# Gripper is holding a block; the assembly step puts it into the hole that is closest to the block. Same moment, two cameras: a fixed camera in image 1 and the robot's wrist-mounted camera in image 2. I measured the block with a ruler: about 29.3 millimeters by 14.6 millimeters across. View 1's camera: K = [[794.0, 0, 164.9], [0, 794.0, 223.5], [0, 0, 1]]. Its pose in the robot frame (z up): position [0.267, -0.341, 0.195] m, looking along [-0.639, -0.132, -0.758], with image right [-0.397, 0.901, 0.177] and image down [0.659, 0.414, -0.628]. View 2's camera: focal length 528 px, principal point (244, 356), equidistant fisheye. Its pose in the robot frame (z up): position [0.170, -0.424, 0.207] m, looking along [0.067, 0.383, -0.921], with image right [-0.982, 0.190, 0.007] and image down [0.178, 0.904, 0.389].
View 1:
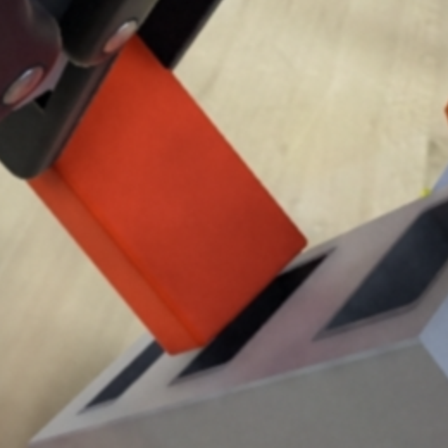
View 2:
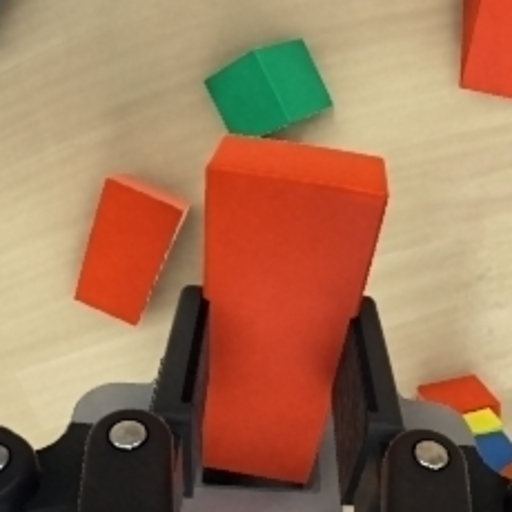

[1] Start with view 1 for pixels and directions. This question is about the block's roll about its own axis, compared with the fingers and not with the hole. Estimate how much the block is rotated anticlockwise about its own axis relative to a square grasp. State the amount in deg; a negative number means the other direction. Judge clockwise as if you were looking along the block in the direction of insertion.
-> -7

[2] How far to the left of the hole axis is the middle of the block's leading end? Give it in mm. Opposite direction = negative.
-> 0

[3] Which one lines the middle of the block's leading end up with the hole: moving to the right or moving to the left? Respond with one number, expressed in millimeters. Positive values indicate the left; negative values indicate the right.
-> 0

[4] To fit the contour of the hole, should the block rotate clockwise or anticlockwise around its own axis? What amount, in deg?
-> Anticlockwise, 8°

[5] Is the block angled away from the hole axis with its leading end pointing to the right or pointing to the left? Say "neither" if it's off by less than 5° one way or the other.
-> neither
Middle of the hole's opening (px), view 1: (253, 315)
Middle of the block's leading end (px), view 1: (241, 300)
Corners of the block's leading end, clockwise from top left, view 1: (169, 359), (271, 260), (312, 242), (204, 349)
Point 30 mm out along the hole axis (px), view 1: (150, 180)
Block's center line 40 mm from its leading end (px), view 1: (97, 124)
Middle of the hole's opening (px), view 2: (257, 461)
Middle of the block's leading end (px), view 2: (258, 454)
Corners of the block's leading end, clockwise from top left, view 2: (212, 425), (311, 442), (306, 485), (201, 467)
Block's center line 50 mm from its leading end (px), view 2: (277, 326)
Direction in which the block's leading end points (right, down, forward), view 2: [-0.06, 0.68, 0.73]
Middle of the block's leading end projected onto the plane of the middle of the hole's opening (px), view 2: (257, 460)
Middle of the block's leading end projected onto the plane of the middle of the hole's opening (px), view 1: (252, 315)
